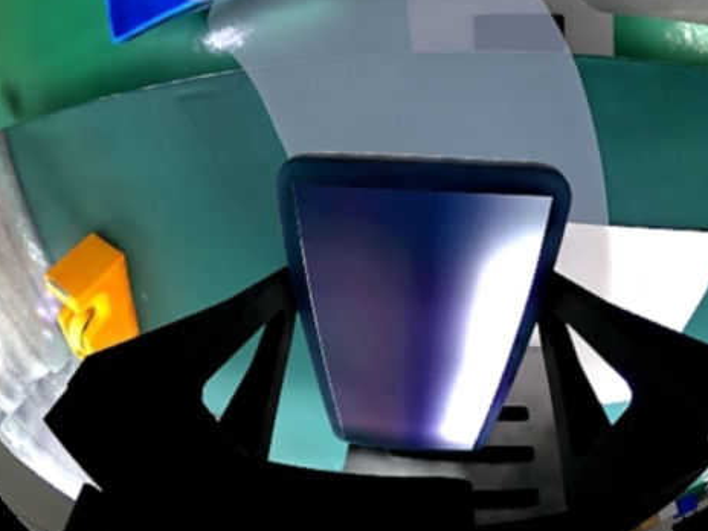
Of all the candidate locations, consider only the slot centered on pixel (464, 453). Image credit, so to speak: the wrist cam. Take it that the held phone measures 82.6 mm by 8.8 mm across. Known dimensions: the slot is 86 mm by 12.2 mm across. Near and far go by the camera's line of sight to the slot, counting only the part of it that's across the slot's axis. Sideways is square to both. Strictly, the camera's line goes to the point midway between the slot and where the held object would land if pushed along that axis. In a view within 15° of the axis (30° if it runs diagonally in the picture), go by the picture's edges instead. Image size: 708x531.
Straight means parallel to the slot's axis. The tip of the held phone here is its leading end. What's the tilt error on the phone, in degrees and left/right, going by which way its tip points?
4.4° right
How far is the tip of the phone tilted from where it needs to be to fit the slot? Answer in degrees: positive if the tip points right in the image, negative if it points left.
+4.4°
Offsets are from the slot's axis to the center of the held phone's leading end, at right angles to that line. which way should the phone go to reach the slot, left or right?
right
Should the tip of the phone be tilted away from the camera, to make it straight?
No
